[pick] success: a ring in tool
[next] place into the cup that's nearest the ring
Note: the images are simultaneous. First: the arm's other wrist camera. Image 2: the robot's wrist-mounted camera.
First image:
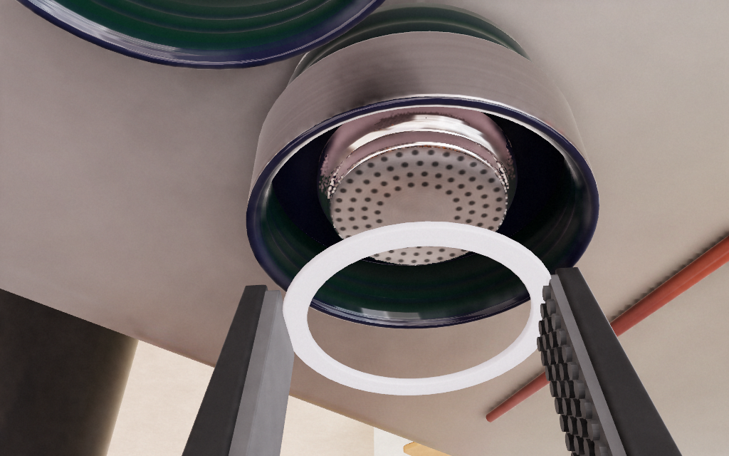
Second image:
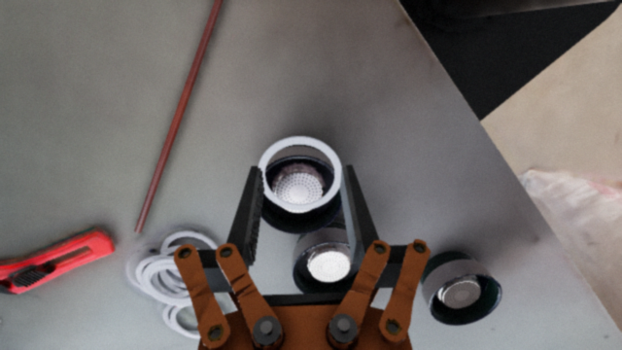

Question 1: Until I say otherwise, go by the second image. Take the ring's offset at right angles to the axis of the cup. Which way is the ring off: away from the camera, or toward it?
toward
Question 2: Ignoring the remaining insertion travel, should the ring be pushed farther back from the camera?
Yes.
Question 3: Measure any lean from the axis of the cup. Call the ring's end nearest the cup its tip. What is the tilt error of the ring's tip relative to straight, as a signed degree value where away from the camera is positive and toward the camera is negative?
-5°
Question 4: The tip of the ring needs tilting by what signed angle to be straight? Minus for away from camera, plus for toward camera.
-5°
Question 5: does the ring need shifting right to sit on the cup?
no
